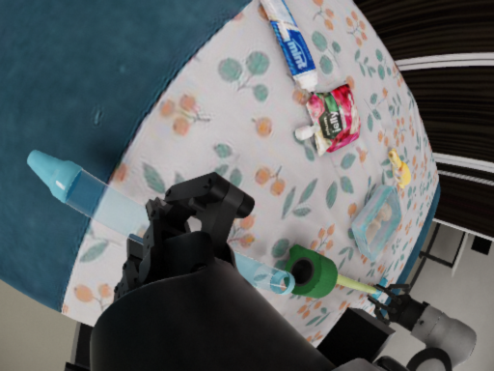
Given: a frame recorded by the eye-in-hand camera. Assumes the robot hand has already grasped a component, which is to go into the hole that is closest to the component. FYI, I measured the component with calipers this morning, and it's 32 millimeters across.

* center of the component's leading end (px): (286, 284)
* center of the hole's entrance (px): (301, 271)
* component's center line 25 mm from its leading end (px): (274, 280)
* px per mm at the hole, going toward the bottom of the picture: 0.7
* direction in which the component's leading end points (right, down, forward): [0.70, 0.49, 0.51]
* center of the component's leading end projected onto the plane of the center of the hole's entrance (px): (296, 286)
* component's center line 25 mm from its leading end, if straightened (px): (273, 280)

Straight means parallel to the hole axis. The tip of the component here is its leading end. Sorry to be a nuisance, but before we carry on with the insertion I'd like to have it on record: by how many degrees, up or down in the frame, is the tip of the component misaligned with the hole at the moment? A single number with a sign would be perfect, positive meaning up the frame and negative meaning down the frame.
-2°

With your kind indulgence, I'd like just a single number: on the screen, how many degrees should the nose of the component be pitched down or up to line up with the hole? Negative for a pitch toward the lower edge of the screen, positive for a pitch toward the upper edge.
+2°

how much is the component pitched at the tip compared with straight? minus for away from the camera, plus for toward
-3°

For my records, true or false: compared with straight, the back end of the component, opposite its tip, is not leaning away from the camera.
True
